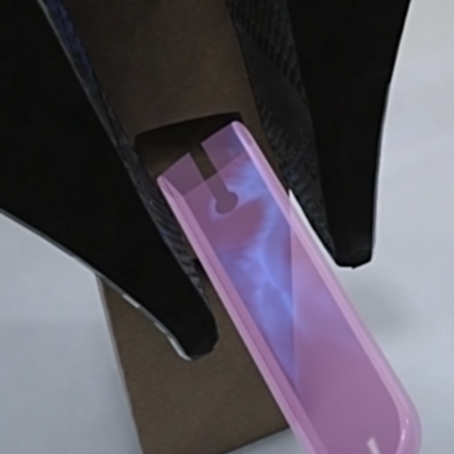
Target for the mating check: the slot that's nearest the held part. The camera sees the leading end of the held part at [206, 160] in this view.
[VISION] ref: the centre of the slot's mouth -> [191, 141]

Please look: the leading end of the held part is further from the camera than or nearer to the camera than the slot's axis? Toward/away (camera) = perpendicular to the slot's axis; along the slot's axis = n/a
Further
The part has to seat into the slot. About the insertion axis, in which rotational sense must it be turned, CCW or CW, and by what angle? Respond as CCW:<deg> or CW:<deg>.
CW:28
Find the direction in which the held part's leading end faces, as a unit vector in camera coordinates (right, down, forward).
[-0.44, -0.53, 0.72]
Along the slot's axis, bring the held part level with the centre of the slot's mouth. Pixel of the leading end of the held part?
[198, 146]
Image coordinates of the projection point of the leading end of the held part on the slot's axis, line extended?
[198, 155]
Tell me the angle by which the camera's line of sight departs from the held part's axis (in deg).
38 degrees
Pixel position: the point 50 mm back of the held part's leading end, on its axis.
[320, 360]
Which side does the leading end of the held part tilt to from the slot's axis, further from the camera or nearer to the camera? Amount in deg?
Nearer, 1 degree
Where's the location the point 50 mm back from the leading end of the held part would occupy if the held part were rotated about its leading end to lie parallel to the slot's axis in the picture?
[317, 356]
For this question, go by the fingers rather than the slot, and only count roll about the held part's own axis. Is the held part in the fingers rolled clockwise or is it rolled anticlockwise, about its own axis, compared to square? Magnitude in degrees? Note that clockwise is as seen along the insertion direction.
Anticlockwise, 15 degrees
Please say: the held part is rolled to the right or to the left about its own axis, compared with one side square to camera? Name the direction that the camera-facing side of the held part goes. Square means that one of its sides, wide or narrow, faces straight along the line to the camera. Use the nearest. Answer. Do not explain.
Left
